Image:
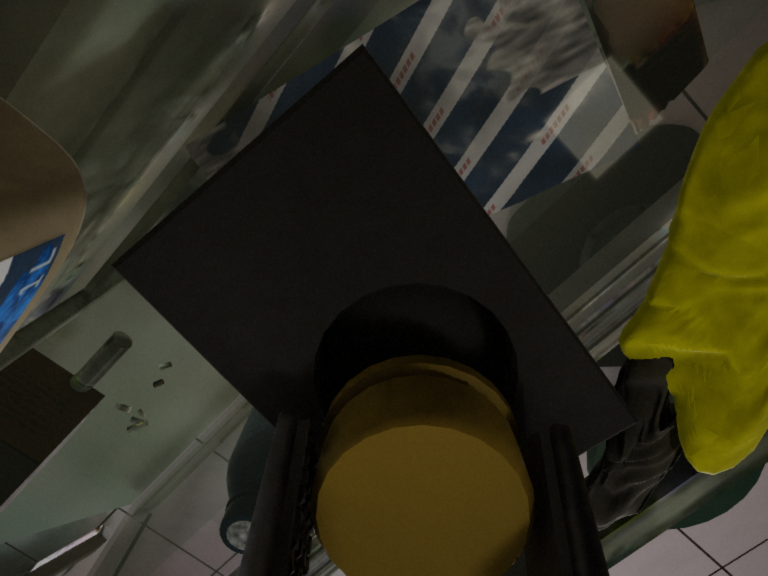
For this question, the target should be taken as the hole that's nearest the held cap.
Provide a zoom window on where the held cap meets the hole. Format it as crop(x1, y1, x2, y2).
crop(210, 176, 610, 576)
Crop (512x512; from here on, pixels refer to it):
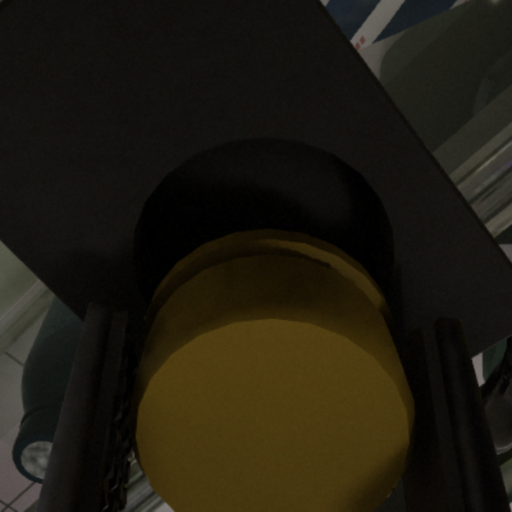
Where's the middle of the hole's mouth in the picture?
(262, 259)
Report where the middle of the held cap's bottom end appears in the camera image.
(267, 344)
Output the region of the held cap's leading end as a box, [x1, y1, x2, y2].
[142, 228, 394, 449]
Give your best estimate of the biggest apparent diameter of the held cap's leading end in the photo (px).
252
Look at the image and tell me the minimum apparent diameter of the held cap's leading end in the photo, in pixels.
220
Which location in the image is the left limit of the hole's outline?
(132, 266)
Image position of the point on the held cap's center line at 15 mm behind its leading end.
(269, 397)
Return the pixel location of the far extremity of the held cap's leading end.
(273, 449)
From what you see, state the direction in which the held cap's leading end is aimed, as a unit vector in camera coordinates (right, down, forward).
[0.04, -0.28, 0.96]
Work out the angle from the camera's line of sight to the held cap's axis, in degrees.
33
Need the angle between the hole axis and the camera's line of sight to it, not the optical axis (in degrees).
31
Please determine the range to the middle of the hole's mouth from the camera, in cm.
12.5 cm
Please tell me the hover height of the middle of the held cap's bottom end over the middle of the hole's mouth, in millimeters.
5
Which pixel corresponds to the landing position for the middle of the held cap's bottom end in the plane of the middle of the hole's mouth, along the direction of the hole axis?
(266, 327)
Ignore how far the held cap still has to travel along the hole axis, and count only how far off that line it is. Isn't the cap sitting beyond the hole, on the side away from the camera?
Yes
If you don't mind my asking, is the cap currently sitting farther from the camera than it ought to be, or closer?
farther
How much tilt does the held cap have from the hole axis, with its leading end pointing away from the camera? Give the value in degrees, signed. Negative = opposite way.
5
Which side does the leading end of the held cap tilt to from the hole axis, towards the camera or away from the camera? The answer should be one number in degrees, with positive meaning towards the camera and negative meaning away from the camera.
-5
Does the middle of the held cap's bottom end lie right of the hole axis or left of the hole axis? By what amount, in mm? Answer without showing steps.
0 mm
